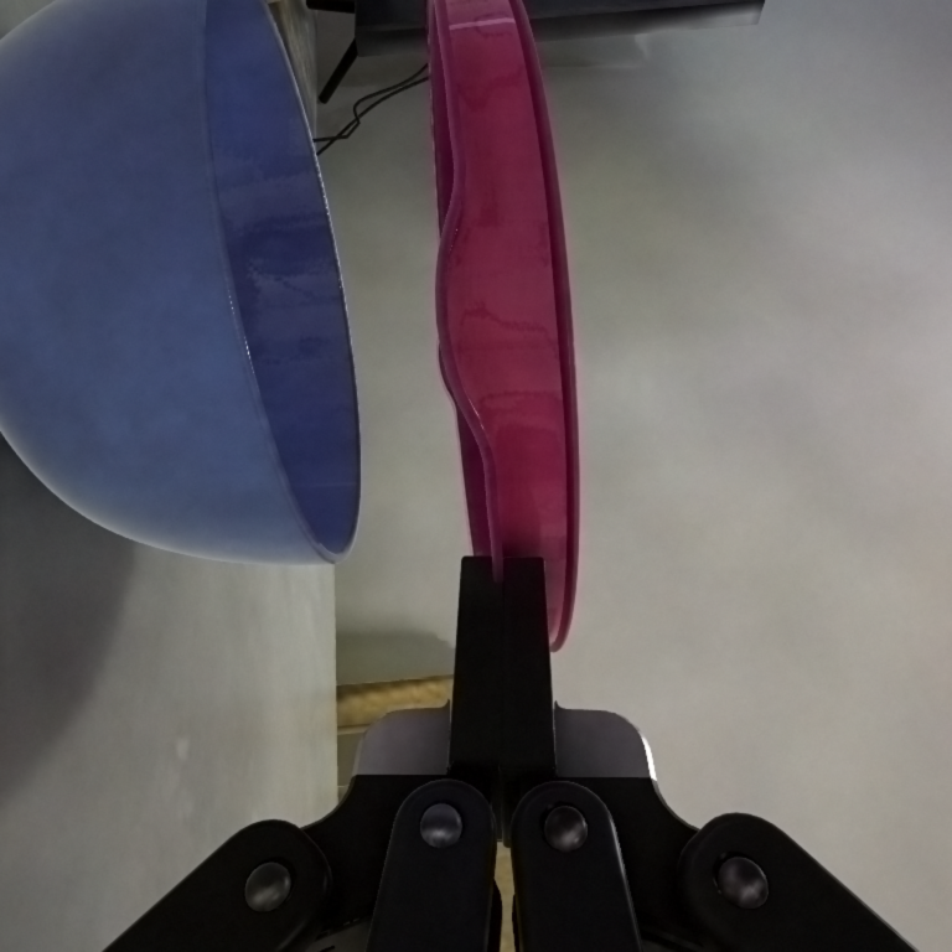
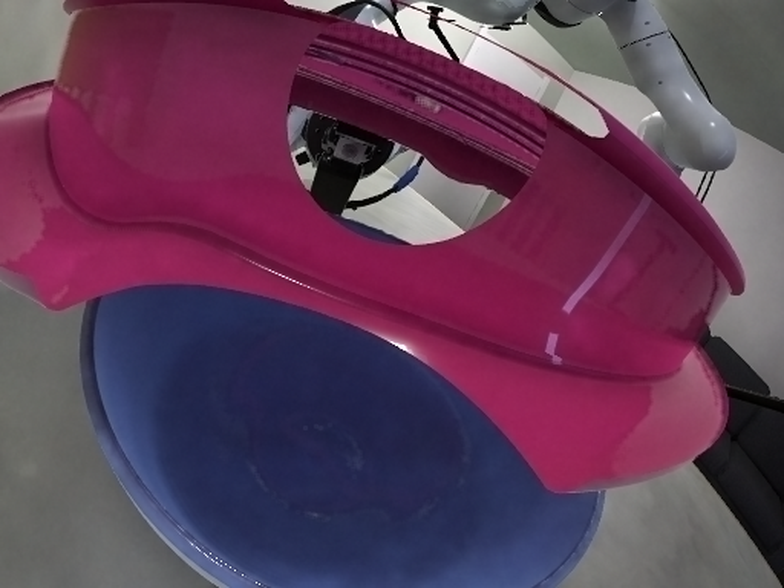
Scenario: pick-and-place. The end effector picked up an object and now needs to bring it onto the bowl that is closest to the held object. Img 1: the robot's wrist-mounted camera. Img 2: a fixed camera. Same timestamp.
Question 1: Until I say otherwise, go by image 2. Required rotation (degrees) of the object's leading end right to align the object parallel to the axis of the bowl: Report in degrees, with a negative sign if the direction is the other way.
-2
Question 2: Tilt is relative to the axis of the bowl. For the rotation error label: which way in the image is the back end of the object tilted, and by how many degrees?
Left, 2°
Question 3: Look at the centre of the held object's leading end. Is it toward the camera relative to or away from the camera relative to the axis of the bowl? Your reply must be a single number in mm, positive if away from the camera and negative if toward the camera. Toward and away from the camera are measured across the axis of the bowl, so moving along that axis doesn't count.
11.9
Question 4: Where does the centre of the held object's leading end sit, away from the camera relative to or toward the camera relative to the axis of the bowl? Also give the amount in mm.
away, 11.9 mm
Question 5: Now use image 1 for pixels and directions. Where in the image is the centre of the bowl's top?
[310, 291]
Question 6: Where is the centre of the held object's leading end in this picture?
[436, 352]
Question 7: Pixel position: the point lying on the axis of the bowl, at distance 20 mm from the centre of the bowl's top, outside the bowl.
[383, 282]
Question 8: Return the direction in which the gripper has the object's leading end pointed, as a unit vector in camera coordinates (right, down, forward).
[-0.99, 0.10, -0.04]
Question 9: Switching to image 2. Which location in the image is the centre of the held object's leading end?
[386, 178]
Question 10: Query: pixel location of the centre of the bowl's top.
[392, 323]
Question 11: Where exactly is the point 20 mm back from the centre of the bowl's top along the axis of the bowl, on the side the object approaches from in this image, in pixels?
[426, 260]
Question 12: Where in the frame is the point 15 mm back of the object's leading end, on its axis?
[409, 128]
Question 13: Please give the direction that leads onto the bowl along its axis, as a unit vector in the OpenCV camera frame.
[-0.42, 0.80, 0.43]
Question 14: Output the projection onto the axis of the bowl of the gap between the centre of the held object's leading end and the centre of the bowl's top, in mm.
31.8 mm
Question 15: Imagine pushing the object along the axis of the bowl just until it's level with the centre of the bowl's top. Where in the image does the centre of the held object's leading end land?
[342, 276]
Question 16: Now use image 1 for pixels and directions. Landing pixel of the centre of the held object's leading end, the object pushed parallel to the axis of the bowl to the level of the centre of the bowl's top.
[318, 367]
